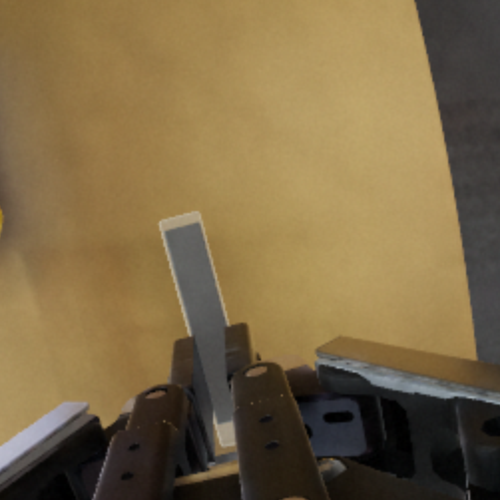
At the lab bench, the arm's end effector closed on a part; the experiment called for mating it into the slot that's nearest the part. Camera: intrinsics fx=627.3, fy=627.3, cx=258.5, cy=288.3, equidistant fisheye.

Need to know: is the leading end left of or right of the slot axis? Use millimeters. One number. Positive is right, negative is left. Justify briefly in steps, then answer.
Leading end at (240, 441), slot at (231, 456)
Gap along the axis ≈ 3.6 mm
Pushed straight in, it lands at (243, 452)
Its miss has a component of 12.7 px right
Scale that way ≈ 3.32 px/mm
Offset = 12.7 / 3.32 = 3.8 mm
Answer: 3.8
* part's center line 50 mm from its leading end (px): (196, 281)
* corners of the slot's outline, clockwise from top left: (208, 457), (255, 445), (256, 455), (207, 467)
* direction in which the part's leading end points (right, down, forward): [0.24, 0.96, 0.17]
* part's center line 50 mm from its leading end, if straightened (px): (192, 281)
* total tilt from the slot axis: 2°
